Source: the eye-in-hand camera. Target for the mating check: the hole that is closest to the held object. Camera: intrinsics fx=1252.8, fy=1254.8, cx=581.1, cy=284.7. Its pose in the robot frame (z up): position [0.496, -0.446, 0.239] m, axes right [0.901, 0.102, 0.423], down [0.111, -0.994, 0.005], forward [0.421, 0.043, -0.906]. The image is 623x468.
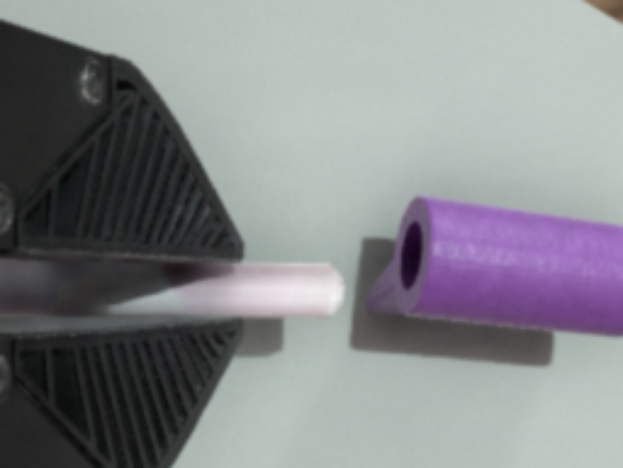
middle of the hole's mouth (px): (411, 255)
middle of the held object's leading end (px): (340, 291)
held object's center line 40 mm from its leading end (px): (83, 288)
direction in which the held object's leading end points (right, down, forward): [0.90, 0.01, 0.43]
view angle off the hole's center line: 73°
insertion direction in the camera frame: [0.90, 0.11, 0.42]
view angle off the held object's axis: 76°
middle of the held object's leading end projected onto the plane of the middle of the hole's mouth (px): (414, 299)
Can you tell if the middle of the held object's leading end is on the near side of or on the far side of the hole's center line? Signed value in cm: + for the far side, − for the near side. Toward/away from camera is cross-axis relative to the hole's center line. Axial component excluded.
-0.47
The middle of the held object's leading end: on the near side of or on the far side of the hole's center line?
near side
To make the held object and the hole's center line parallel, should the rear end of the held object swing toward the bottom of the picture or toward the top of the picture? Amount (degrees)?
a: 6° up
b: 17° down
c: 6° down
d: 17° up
a
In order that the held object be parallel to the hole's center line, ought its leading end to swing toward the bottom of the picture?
yes
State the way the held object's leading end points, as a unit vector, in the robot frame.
[1.00, 0.10, -0.01]
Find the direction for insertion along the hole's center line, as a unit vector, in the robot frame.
[1.00, 0.00, 0.00]
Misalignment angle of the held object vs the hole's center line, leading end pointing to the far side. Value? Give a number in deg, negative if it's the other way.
+1
